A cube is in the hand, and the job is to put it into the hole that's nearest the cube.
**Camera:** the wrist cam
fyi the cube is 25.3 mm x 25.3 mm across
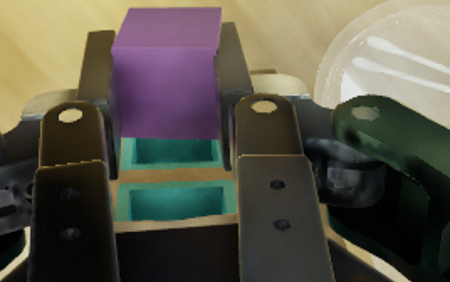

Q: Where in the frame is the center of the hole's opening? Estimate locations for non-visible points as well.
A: (177, 216)
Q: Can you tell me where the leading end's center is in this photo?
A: (174, 113)
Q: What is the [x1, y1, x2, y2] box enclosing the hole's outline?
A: [124, 186, 232, 252]
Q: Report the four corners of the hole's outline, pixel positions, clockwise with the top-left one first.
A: (129, 189), (222, 186), (232, 248), (124, 252)
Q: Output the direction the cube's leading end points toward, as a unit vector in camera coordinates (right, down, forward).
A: [0.05, 0.89, 0.45]
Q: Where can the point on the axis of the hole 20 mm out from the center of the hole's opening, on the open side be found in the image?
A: (175, 155)
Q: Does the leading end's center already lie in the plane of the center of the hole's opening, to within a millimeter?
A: No
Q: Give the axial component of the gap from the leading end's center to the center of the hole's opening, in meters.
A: 0.0304 m
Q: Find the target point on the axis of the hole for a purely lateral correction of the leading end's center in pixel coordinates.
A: (173, 121)
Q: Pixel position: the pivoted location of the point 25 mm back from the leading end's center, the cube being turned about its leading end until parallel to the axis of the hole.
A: (171, 25)
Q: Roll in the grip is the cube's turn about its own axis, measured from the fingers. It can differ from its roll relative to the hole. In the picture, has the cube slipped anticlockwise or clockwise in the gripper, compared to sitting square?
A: clockwise
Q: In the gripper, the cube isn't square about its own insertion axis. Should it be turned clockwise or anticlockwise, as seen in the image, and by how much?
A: anticlockwise, 9°
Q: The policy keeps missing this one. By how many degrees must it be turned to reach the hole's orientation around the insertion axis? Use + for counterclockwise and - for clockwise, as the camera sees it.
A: 8°
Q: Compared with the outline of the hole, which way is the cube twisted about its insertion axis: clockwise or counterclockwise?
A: It's twisted clockwise.
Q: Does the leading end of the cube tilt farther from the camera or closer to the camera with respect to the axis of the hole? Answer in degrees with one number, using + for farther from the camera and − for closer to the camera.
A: 4
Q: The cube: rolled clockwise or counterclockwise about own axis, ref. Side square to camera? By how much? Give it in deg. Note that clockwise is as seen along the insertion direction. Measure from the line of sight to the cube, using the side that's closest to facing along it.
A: Clockwise, 8 degrees
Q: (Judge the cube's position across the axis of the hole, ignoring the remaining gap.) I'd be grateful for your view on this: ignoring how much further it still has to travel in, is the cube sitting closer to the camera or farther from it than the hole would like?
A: farther
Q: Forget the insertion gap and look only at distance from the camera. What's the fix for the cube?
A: Move it toward the camera.
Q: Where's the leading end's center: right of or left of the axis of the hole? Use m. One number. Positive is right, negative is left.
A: 0.0002
